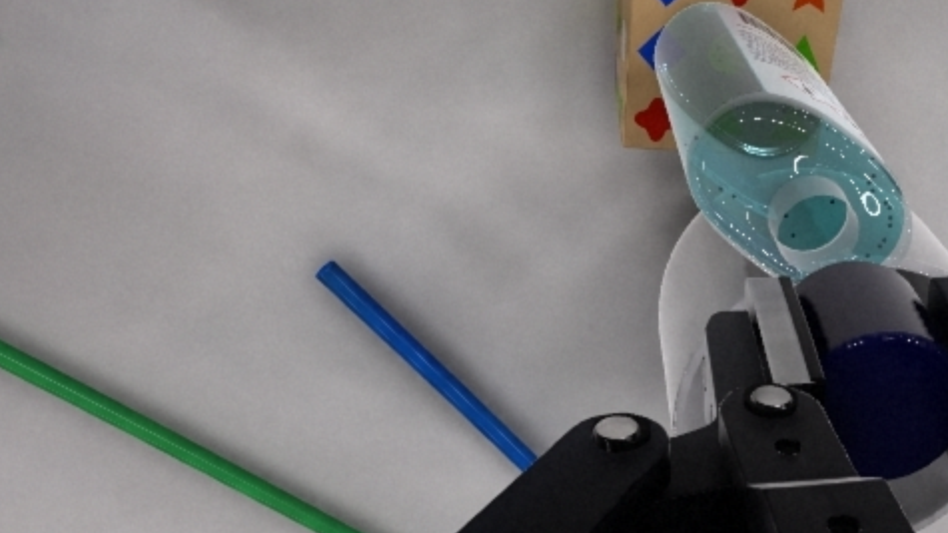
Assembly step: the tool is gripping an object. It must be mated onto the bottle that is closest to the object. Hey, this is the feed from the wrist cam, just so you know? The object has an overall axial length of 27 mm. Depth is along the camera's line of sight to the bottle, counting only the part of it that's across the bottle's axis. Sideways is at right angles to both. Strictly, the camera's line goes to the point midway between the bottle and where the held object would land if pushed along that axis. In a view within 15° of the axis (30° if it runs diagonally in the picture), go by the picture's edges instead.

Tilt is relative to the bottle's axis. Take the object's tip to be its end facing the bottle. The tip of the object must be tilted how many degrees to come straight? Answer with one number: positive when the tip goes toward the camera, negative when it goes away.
+3°

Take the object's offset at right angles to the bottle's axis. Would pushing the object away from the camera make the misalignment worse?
Yes

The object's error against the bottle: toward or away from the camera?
Away

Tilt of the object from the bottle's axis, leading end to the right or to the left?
right

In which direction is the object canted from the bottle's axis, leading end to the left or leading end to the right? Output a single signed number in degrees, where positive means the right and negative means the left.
+2

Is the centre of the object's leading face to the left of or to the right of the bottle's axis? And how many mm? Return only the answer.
left, 2.9 mm

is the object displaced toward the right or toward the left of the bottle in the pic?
toward the left
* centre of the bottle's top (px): [808, 214]
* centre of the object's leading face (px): [847, 328]
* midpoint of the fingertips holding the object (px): [851, 336]
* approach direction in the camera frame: [-0.08, -0.52, 0.85]
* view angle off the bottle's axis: 26°
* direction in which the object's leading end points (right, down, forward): [-0.02, -0.49, 0.87]

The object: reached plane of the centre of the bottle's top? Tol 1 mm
no
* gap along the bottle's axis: 37.3 mm
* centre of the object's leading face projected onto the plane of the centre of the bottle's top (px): [801, 235]
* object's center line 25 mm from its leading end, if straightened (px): [889, 412]
